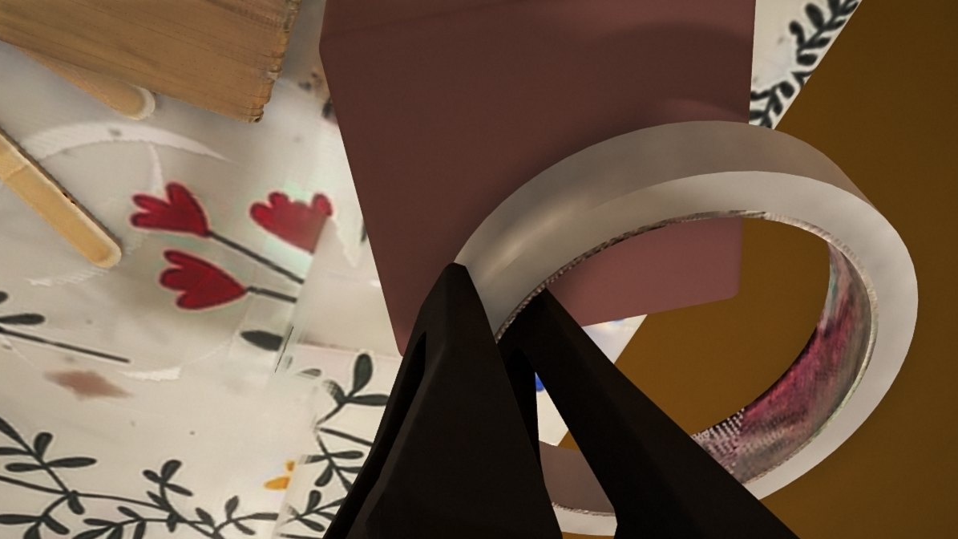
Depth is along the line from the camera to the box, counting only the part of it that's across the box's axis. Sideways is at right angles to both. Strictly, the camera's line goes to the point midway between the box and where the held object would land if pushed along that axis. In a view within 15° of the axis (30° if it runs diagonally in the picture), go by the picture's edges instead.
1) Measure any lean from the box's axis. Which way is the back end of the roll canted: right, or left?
It's canted left.

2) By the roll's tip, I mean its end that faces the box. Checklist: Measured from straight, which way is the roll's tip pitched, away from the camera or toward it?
The tip is pitched 3° toward the camera.

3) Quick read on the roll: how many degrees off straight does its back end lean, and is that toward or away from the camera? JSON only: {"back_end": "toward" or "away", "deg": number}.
{"back_end": "away", "deg": 3}

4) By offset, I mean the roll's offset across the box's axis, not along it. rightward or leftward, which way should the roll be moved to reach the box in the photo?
leftward

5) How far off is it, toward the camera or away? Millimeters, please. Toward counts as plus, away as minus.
-34.0 mm
